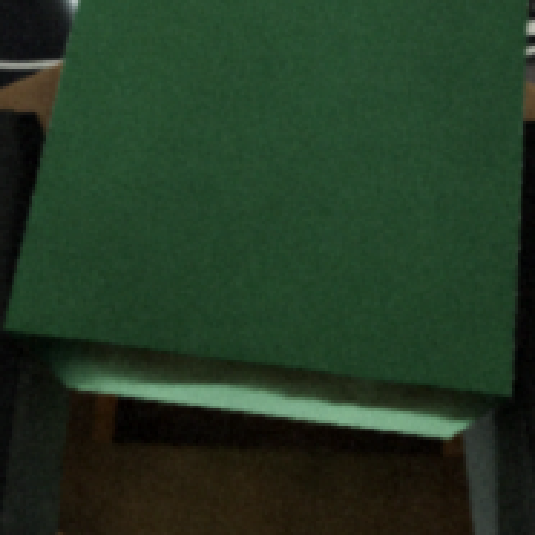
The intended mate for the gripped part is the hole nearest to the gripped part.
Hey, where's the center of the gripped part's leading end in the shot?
(278, 230)

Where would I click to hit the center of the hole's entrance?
(285, 273)

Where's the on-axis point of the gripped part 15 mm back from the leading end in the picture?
(282, 180)

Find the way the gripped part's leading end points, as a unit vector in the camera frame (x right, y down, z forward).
[-0.03, 0.37, 0.93]

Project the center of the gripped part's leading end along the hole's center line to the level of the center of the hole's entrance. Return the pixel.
(277, 272)

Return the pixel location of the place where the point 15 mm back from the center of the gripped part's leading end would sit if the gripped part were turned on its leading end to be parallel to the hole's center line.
(279, 180)

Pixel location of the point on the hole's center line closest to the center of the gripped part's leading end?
(286, 232)

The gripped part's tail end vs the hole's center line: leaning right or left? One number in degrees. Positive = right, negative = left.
+1

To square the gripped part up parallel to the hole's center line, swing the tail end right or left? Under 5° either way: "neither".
neither

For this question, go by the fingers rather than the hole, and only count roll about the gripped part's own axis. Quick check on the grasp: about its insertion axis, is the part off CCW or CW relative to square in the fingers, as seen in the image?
CW

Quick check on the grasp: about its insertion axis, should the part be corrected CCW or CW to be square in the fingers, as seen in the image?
CCW

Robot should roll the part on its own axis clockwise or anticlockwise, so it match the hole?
anticlockwise

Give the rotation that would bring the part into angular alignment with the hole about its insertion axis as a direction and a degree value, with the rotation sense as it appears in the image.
anticlockwise 5 deg

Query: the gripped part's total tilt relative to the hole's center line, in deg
1
